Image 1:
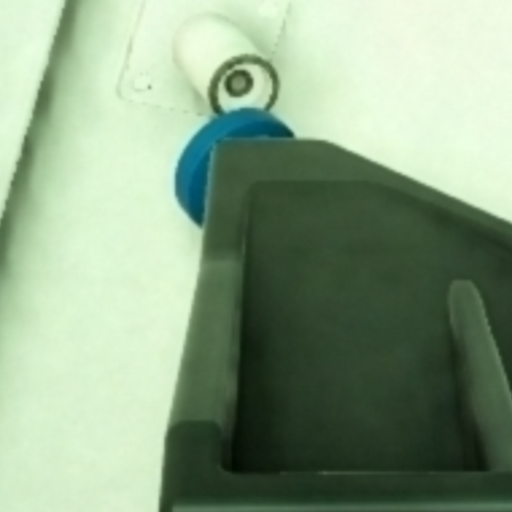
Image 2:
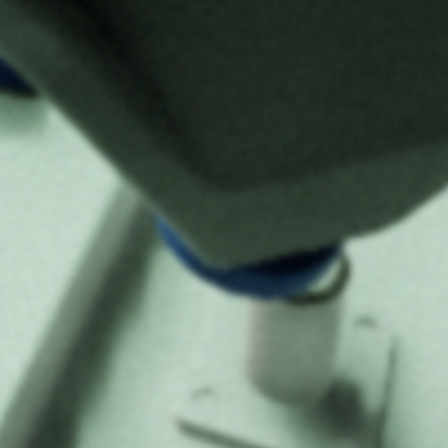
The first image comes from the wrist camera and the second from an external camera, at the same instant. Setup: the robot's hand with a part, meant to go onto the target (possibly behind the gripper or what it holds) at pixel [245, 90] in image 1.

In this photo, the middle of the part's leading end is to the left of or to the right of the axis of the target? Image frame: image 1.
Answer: left

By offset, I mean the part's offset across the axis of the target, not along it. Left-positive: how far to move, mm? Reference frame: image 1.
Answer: -5.3 mm

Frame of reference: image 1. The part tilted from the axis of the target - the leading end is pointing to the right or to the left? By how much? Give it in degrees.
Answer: 10.5° left

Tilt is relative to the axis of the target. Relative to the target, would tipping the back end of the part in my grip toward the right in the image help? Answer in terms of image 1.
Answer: No

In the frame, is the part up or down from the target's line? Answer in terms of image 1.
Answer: It's down from the line in the frame.

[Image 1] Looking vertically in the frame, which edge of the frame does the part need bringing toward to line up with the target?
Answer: The top edge

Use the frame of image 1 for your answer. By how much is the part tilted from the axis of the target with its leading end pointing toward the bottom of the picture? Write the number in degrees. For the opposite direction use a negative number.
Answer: -8.4

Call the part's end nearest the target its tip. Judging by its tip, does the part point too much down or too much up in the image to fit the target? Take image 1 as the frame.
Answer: up
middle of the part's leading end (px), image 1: [230, 164]
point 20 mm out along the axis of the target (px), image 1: [304, 158]
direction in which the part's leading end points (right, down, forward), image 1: [-0.56, -0.51, 0.65]
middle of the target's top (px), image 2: [298, 259]
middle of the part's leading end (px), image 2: [245, 213]
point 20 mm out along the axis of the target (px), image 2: [316, 77]
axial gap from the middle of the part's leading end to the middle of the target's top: 1.02 cm
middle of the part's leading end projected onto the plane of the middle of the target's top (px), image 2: [241, 299]
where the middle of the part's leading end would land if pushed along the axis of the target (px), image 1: [202, 129]

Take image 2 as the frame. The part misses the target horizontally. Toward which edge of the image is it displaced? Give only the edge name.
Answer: left
